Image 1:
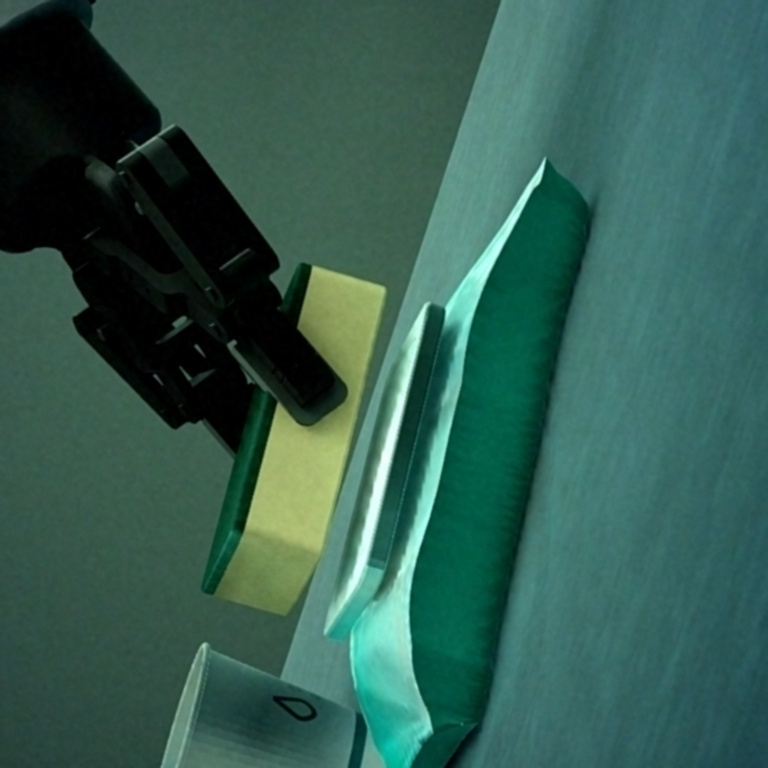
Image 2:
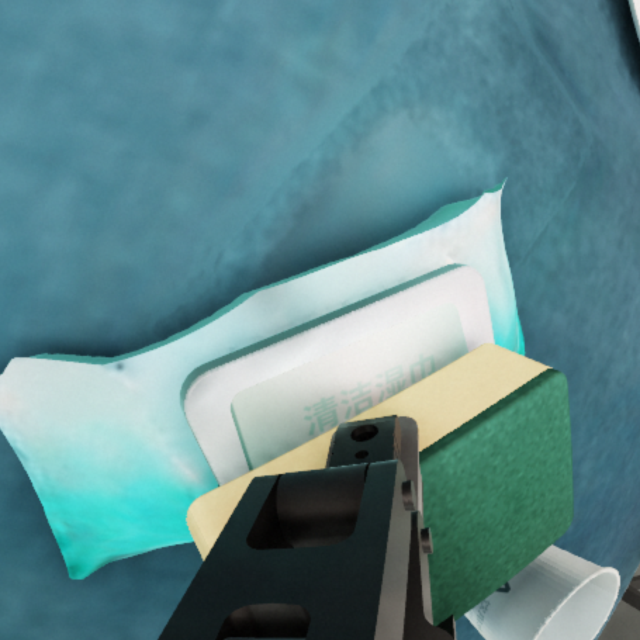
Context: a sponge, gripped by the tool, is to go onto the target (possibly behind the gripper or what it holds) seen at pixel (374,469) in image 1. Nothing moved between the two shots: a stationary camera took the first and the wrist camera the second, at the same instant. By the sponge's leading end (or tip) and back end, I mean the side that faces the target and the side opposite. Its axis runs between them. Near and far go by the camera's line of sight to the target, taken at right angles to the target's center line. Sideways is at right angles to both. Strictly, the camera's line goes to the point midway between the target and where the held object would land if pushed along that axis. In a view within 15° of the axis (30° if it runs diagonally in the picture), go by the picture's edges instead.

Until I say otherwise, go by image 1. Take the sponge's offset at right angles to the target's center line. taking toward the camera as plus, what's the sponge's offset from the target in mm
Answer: -23.9 mm
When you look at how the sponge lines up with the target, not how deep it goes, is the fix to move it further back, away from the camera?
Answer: No
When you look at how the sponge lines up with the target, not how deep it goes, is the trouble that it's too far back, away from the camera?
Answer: Yes
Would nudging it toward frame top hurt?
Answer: Yes
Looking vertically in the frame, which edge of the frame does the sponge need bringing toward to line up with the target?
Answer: The bottom edge
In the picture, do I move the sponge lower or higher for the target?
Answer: Move it lower in the picture.
